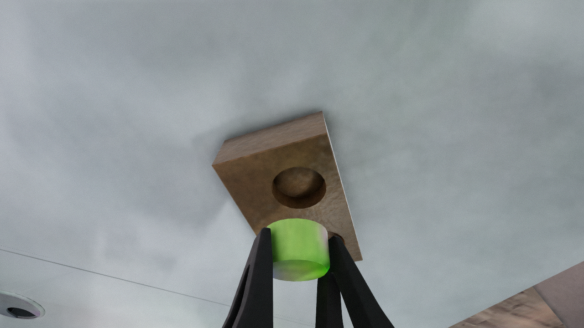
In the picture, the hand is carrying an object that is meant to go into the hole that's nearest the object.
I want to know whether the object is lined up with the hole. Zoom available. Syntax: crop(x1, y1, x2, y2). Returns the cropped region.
crop(200, 150, 350, 300)
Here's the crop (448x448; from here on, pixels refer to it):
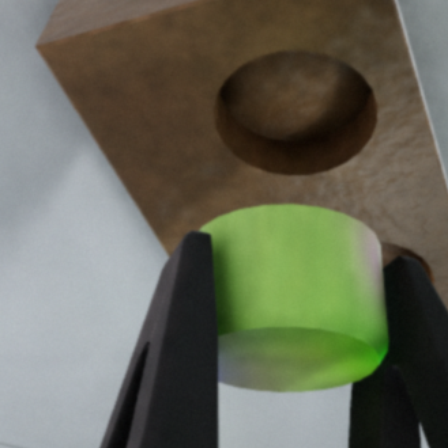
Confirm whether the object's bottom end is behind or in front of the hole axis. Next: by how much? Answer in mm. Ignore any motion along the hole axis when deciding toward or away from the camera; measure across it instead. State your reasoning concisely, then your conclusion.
Leading end at [285, 252], hole at [295, 116]
Gap along the axis ≈ 28.1 mm
Pushed straight in, it lands at [286, 135]
Its miss has a component of 18.2 px away from the viewer
Scale that way ≈ 3.96 px/mm
Offset = 18.2 / 3.96 = 4.6 mm
Answer: 4.6 mm behind
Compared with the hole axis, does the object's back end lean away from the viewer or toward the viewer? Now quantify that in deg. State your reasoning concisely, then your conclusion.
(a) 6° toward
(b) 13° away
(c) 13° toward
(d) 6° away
Leading end at [285, 252]
10 mm back along its center line: [285, 314]
If it were straight, that would be at [284, 306]
The difference has a component of 9.1 px away from the viewer
At about 4.09 px/mm, that's 9.1 / 4.09 = 2.2 mm
Its back end leans asin(2.2 / 10) = 13° that way, so its leading end points toward the viewer
Answer: b
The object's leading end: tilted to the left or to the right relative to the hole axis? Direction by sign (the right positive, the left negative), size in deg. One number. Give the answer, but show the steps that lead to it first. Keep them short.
Leading end at [285, 252]
10 mm back along its center line: [285, 314]
If it were straight, that would be at [284, 306]
The difference has a component of 0.4 px to the right
At about 6.68 px/mm, that's 0.4 / 6.68 = 0.1 mm
Its back end leans asin(0.1 / 10) = 1° that way, so its leading end points to the left
Answer: -1
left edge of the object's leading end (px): [190, 252]
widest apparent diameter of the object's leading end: 190 px
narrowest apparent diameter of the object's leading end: 88 px
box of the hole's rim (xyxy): [213, 49, 377, 175]
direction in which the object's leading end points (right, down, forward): [0.01, -0.73, 0.68]
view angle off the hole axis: 40°
